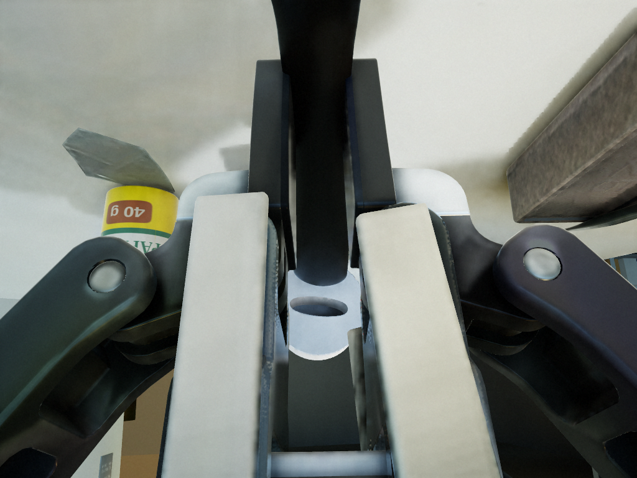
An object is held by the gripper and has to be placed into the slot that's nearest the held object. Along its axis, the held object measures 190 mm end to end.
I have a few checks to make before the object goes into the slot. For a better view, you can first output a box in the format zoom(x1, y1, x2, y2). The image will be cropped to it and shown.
zoom(190, 170, 390, 370)
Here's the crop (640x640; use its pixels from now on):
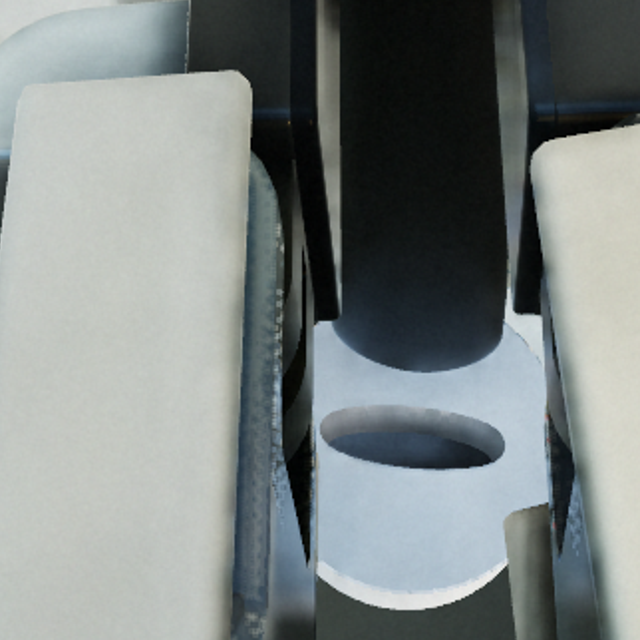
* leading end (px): [415, 364]
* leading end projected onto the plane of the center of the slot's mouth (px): [412, 385]
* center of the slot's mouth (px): [412, 437]
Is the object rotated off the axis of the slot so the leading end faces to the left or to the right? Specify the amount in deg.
1 degree right
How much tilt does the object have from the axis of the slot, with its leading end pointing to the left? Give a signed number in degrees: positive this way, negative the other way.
-1
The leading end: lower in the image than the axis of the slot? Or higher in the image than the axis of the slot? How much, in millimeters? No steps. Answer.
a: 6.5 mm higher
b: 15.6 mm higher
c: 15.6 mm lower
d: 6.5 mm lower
a
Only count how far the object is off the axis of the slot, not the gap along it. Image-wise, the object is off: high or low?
High
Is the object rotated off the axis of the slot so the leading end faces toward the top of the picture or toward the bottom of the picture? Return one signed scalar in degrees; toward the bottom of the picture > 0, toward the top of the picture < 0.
11
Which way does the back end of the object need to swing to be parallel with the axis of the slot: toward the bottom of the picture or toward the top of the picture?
down
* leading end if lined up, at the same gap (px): [415, 419]
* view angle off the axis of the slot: 9 degrees
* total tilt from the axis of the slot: 11 degrees
